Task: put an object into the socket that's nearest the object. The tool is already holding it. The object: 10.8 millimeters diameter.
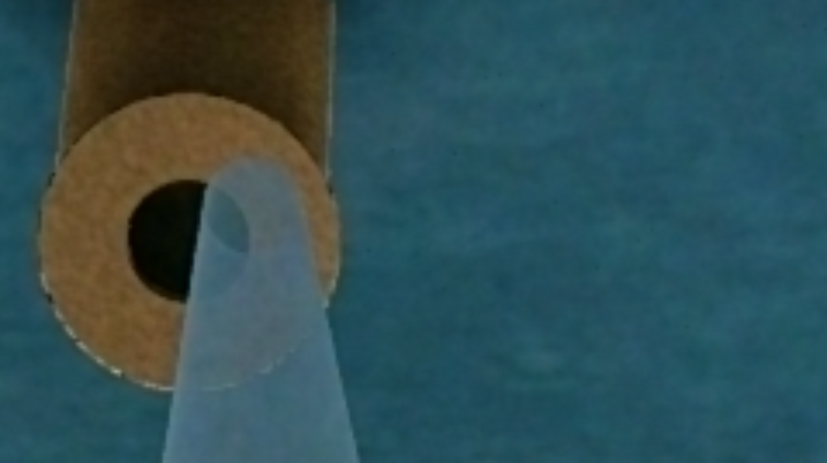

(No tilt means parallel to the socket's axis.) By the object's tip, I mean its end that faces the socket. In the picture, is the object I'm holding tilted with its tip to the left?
No
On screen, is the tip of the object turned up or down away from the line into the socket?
up
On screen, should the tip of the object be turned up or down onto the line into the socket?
down
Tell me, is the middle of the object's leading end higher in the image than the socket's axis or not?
yes
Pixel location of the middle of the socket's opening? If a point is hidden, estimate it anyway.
(187, 241)
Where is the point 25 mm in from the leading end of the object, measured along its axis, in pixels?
(253, 233)
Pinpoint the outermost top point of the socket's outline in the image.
(187, 179)
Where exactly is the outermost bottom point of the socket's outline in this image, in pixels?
(187, 303)
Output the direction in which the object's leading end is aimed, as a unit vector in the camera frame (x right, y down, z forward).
[0.16, -0.06, 0.98]
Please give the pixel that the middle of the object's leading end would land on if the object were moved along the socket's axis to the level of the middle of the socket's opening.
(250, 202)
